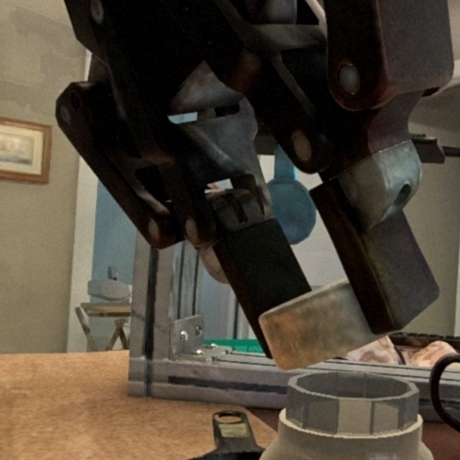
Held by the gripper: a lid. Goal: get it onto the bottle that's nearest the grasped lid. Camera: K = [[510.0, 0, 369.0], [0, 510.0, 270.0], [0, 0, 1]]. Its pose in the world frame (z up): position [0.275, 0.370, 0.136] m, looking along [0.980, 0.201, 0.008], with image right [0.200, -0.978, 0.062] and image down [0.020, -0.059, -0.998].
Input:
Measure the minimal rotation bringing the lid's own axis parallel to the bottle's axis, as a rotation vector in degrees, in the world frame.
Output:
[24, 7, 0]

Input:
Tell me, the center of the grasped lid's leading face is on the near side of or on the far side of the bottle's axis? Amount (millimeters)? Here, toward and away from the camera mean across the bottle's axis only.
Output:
0 mm

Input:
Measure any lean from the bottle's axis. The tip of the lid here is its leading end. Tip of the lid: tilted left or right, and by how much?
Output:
Right by 25°

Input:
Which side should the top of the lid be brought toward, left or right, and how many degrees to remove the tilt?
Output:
Right, 25°

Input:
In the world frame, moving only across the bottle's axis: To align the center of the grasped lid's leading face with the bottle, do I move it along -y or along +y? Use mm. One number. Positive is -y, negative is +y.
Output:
2

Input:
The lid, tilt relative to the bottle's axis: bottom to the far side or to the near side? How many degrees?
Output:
Far side, 1 degree

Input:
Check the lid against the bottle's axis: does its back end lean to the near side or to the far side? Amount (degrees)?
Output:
Near side, 1 degree

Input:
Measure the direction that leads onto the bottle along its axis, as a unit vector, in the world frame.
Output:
[0.00, 0.00, -1.00]
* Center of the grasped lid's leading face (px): (350, 340)
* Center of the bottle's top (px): (353, 383)
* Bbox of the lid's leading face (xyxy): [278, 312, 421, 372]
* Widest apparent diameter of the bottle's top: 131 px
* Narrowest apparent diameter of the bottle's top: 28 px
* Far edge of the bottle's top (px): (353, 371)
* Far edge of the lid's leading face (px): (350, 330)
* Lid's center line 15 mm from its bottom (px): (329, 288)
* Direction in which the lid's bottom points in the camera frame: [0.36, 0.93, 0.02]
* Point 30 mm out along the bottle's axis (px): (360, 272)
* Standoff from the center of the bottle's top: 12 mm
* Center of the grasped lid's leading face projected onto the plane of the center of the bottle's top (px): (347, 383)
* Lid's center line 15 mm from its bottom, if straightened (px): (353, 284)
